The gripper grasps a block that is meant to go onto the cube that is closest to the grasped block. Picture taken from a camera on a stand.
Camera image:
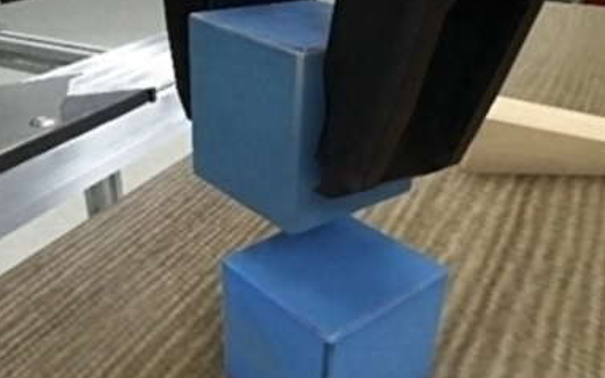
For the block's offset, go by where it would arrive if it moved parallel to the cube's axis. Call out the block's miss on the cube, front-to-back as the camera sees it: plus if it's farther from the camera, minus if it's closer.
+12.2 mm
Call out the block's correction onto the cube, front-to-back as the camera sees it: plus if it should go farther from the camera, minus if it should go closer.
-12.2 mm
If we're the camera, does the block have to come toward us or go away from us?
toward us
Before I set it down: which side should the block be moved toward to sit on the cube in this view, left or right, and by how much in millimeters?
Right, 6.7 millimeters
